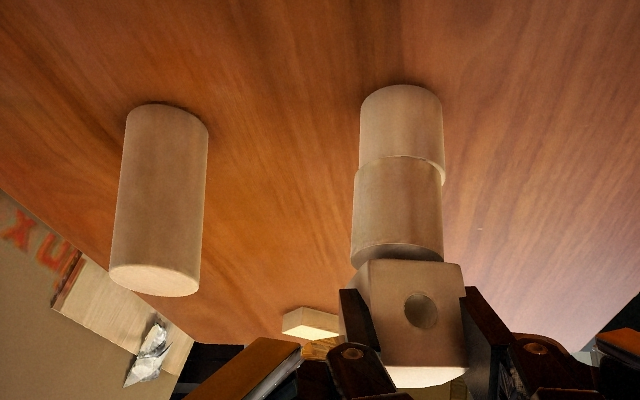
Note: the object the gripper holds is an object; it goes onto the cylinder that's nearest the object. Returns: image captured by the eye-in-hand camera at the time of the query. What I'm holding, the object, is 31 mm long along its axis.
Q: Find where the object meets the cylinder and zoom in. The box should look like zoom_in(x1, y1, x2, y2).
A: zoom_in(300, 170, 530, 400)
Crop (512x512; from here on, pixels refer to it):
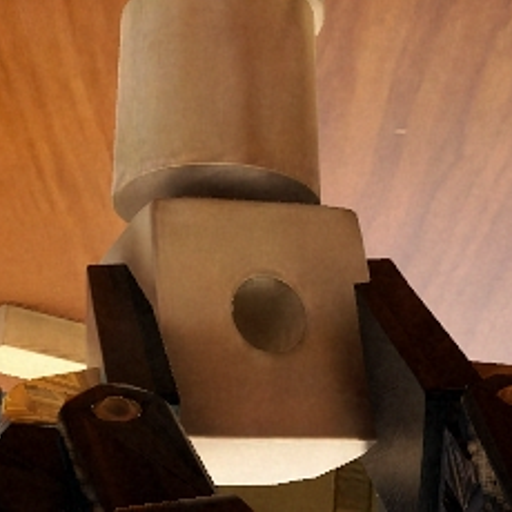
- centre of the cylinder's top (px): (215, 207)
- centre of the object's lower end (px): (217, 239)
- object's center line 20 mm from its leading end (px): (232, 383)
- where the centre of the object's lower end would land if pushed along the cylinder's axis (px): (217, 216)
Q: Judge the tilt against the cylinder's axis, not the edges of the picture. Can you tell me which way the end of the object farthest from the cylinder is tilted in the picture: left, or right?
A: Right
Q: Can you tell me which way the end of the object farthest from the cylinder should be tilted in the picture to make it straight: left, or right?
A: Left
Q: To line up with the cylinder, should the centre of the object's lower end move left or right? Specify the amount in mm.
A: 0.3 mm left
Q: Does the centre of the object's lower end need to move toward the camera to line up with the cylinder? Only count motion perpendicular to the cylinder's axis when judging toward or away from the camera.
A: yes
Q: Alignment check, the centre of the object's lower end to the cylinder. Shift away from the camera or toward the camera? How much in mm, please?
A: 3.0 mm toward
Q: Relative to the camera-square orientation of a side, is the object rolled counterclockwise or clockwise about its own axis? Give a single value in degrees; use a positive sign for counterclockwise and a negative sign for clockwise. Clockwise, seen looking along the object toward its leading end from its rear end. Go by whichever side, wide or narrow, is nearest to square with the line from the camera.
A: -22.0
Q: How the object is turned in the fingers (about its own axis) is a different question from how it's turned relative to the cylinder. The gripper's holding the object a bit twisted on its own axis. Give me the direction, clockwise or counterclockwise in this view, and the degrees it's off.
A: Clockwise, 12.0°
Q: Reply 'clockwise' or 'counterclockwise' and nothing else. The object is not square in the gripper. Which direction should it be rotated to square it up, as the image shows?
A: counterclockwise
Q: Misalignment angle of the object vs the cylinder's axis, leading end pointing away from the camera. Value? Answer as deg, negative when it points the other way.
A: -0.8
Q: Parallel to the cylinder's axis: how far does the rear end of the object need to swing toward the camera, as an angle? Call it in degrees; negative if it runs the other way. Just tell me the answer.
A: 0.8
